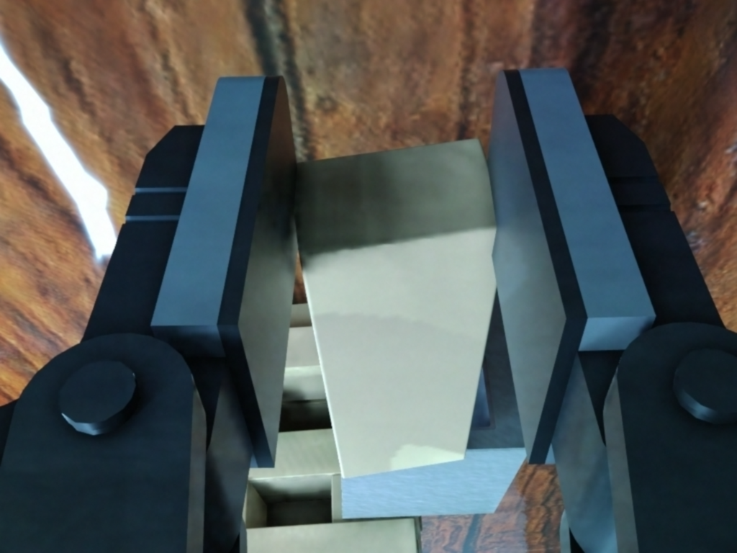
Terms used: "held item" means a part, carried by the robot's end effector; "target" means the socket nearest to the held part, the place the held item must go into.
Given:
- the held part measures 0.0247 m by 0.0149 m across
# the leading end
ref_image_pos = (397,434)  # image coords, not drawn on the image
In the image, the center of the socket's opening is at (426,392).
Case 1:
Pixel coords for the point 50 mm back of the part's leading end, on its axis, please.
(395,301)

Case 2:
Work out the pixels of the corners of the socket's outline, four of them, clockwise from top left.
(366,360), (481,357), (490,426), (369,430)

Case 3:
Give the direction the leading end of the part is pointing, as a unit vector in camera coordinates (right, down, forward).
[0.04, 0.57, 0.82]

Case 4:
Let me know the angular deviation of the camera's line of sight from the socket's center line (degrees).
25.4 degrees

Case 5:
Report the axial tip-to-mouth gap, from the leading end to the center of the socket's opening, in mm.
11 mm

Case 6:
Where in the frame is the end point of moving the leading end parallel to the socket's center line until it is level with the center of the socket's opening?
(394,453)

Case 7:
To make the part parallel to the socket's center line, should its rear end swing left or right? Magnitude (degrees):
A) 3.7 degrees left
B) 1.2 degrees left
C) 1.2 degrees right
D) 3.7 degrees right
D

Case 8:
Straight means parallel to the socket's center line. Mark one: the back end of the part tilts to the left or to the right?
left

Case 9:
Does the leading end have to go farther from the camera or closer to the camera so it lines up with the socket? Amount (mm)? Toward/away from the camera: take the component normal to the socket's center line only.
farther, 16 mm

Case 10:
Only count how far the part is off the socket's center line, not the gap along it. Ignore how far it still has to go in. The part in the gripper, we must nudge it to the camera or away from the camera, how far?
Away from the camera, 16 mm.

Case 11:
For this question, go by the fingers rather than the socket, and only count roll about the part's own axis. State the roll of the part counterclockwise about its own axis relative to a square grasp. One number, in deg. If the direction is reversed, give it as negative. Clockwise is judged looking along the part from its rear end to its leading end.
8.3

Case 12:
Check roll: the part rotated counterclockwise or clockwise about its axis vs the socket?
counterclockwise

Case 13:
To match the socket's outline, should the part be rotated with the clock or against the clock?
with

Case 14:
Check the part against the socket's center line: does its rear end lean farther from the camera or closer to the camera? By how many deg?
farther, 0.3 degrees
